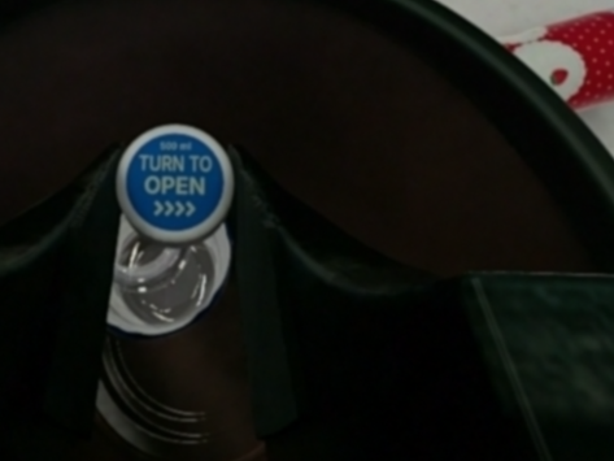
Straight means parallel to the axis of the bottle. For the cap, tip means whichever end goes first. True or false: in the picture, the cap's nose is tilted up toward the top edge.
True
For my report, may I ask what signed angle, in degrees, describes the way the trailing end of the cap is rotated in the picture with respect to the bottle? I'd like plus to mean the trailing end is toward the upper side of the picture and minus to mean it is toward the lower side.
-3°
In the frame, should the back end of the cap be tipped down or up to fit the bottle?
up
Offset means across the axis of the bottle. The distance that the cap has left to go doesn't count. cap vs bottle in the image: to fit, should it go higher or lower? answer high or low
low
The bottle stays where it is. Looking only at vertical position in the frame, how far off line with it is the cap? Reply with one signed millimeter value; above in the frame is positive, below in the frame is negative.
+9 mm
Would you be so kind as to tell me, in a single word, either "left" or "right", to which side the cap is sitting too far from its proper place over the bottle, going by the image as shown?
right
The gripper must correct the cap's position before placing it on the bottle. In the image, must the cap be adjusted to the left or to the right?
To the left
